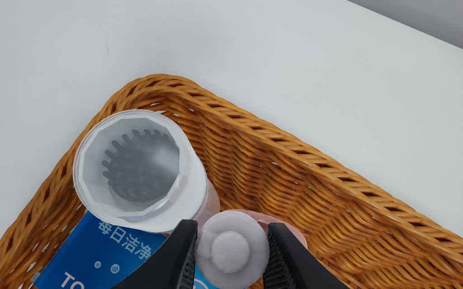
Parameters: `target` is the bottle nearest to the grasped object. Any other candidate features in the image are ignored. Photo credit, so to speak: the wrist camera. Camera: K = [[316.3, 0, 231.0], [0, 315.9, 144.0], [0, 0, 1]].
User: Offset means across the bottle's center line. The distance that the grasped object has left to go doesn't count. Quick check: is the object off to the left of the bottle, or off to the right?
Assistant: It's off to the left.
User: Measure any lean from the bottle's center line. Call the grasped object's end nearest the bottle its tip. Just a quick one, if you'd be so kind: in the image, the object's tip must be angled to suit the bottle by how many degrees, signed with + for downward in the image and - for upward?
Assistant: +9°
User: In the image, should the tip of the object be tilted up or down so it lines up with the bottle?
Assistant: down
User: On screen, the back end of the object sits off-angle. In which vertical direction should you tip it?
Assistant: Up
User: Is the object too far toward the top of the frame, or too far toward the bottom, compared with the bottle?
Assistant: Too far toward the bottom
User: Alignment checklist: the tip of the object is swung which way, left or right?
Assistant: left
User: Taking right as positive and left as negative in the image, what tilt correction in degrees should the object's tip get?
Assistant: 3°
